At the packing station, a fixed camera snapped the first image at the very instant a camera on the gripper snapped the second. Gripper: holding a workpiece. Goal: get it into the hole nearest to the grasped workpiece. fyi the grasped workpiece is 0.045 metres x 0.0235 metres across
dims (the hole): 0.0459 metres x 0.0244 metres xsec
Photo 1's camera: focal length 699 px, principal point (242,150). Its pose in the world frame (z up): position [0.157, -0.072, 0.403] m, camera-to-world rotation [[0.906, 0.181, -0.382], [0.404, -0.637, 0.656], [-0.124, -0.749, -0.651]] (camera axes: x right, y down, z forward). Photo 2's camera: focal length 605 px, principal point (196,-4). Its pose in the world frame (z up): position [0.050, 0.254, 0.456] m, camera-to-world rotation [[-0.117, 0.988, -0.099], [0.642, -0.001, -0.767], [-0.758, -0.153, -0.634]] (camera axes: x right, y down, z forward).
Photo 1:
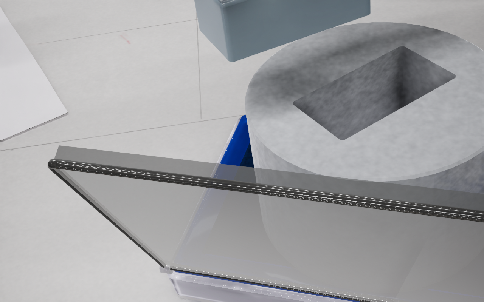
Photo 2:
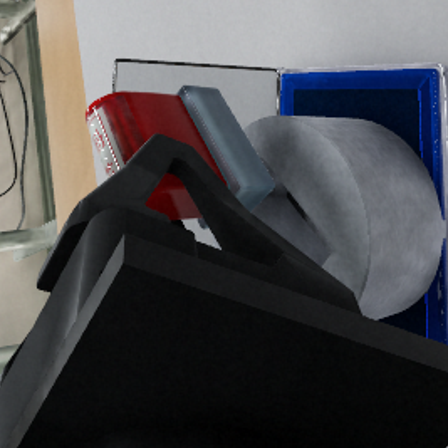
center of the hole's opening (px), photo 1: (374,89)
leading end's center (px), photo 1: (284,22)
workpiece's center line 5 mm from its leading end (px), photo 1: (282,6)
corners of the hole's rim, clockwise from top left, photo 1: (290,102), (402,45), (458,76), (342,141)
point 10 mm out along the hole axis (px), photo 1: (374,62)
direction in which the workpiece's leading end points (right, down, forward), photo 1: [0.12, 0.78, 0.61]
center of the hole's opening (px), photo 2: (279,222)
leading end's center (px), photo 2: (226,153)
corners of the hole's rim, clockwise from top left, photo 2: (261,155), (334,249), (299,296), (233,199)
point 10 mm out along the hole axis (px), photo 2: (261,224)
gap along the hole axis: 24.8 mm
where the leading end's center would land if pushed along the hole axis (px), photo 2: (272,152)
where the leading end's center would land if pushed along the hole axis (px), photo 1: (290,90)
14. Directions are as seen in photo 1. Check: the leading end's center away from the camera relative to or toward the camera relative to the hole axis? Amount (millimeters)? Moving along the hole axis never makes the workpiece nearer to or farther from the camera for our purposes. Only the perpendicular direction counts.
away, 2.0 mm
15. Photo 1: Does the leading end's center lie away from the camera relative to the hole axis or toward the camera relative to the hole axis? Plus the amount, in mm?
away, 2.0 mm
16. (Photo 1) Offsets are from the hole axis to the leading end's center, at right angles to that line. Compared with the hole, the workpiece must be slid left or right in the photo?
Right
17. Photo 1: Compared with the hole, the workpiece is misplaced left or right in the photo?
Left
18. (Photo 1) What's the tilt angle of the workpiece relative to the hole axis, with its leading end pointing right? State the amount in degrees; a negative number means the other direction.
0
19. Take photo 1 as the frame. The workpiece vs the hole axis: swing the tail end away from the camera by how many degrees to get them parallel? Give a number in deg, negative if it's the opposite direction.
-3
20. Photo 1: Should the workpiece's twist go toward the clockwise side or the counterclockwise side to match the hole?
counterclockwise
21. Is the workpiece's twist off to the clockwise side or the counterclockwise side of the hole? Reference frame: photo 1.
clockwise
